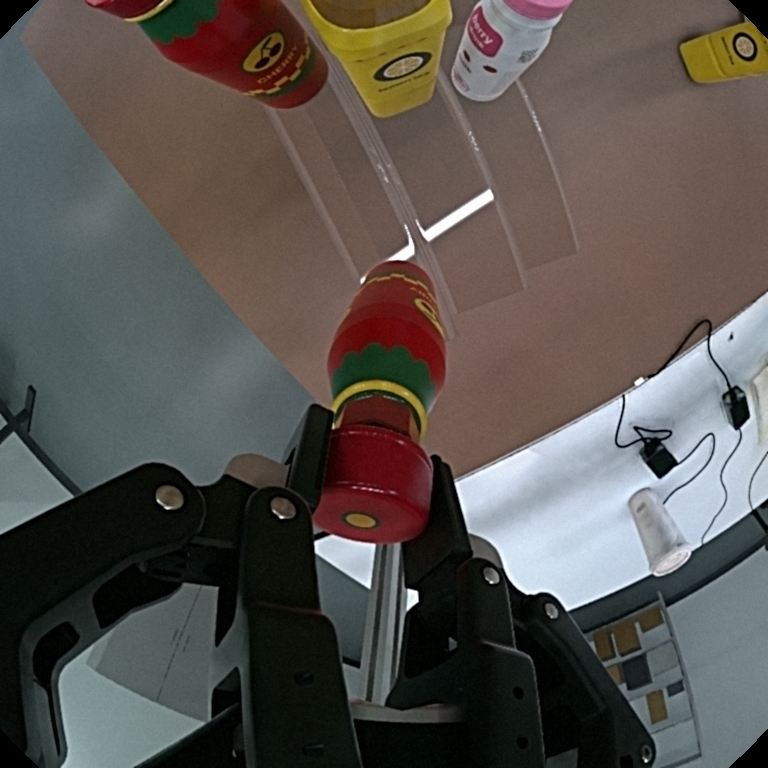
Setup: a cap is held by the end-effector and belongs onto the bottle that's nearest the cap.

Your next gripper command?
Swing the cap's back end 12° nearer to the camera, pivoting on its leading end. Move the cap 6.9 mm further from the camera. Then guide it straight on.
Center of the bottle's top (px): (373, 454)
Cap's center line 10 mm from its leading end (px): (365, 492)
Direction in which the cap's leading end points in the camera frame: [0.13, -0.67, 0.73]
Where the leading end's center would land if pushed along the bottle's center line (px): (375, 439)
